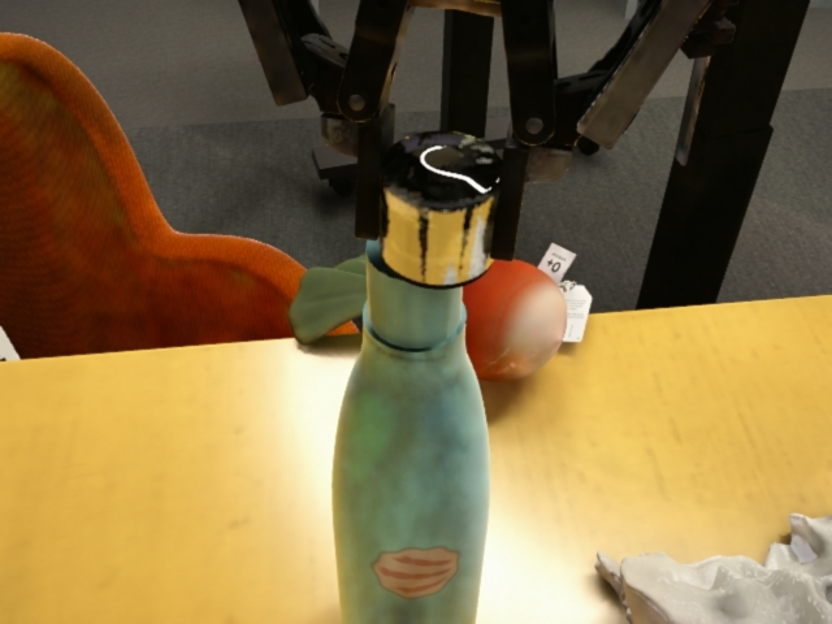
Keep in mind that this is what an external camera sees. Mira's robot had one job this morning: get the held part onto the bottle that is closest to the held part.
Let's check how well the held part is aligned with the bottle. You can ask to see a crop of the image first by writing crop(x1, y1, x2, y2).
crop(310, 160, 550, 400)
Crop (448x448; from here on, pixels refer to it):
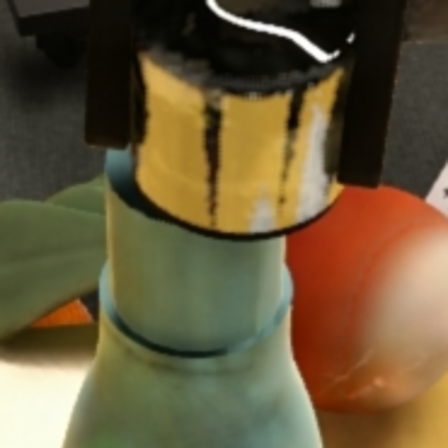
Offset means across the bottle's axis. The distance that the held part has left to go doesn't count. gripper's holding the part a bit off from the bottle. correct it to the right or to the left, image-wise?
to the left
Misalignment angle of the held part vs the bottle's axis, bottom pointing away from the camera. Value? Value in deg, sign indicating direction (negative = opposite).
-0.2
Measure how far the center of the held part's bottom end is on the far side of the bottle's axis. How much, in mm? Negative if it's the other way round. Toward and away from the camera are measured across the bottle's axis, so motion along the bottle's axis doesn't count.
-4
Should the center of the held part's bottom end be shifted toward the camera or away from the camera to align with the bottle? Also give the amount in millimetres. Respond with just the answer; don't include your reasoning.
away, 4 mm
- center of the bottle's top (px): (196, 162)
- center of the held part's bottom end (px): (239, 168)
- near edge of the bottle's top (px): (194, 227)
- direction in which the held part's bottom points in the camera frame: [-0.02, 0.70, 0.71]
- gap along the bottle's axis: 3 mm
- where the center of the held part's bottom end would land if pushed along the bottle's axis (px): (238, 179)
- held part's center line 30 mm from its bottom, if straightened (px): (245, 27)
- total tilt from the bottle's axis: 0.2°
